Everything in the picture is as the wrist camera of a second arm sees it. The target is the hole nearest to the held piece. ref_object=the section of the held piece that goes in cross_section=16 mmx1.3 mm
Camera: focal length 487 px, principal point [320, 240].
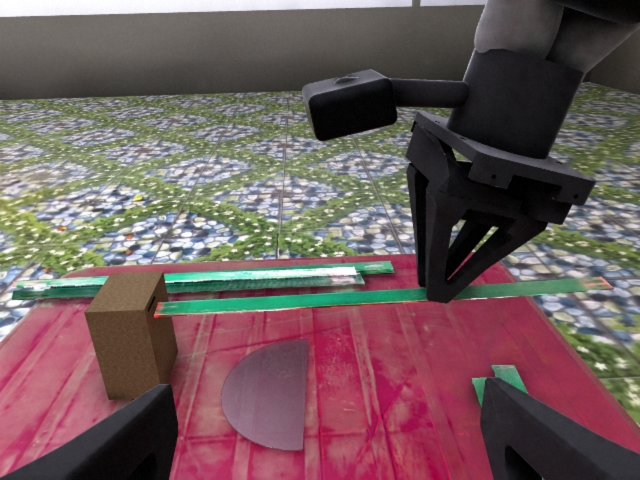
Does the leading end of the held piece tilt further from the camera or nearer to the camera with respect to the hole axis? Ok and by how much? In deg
4 deg nearer

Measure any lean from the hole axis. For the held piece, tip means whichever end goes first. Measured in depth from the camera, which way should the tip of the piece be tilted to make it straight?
Away from the camera

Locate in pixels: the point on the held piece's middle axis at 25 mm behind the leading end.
[197, 307]

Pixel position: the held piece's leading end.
[156, 309]

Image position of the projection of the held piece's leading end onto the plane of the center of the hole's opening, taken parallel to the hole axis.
[151, 309]

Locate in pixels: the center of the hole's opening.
[151, 303]

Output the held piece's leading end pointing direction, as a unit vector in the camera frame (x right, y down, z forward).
[-0.99, 0.05, -0.10]

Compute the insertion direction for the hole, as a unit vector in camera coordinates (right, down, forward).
[-1.00, 0.04, -0.03]

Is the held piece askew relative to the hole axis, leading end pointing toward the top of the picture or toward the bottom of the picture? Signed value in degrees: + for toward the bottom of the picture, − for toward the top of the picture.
1

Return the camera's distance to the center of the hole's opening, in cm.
31.6 cm

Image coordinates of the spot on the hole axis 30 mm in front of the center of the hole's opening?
[201, 301]
